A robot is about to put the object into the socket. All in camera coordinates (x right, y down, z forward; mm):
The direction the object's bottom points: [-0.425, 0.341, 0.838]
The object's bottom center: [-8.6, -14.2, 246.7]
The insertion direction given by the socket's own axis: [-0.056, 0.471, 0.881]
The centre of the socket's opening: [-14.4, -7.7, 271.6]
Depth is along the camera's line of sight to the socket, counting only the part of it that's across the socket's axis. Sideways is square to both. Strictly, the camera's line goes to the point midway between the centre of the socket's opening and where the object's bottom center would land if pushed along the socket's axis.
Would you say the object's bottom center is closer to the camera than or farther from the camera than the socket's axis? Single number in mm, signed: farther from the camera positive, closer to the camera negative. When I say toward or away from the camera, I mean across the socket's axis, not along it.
-6

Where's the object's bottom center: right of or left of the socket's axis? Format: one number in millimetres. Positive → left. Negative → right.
-4

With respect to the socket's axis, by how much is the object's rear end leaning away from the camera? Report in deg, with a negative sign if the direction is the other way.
-6

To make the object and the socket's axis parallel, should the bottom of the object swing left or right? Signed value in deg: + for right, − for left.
22
